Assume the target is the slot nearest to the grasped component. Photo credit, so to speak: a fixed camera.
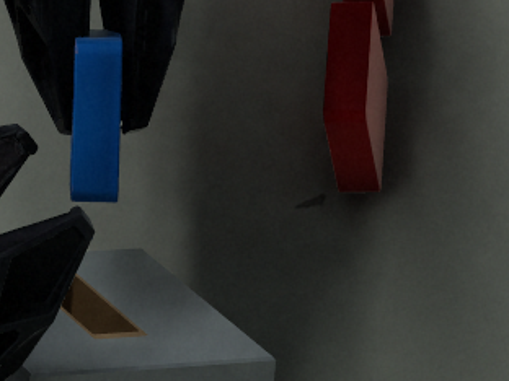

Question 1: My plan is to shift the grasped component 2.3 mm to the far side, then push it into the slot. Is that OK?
No. That move goes the wrong way. Swing the grasped component's tail end 3.5 deg right and 12.0 deg to the near side, pivoting on its leading end. Roll it 23.2 deg counterclockwise, as seen from its tail end. Shift the grasped component 2.3 mm to the near side. Then push it straight in.

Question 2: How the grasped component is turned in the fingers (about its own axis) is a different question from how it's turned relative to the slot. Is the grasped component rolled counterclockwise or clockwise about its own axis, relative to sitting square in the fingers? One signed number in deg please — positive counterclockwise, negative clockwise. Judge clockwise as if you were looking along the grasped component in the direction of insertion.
-14.1
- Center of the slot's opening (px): [83, 304]
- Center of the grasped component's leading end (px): [93, 194]
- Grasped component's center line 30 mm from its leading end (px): [97, 44]
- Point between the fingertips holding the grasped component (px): [103, 132]
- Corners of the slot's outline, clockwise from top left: [29, 277], [74, 275], [139, 331], [93, 334]
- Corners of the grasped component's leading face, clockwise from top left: [69, 185], [115, 186], [118, 204], [70, 202]
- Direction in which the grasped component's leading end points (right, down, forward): [-0.03, 0.99, 0.11]
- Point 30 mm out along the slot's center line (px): [96, 162]
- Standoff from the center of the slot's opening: 22.5 mm
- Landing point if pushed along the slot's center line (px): [83, 300]
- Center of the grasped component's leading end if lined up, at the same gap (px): [93, 198]
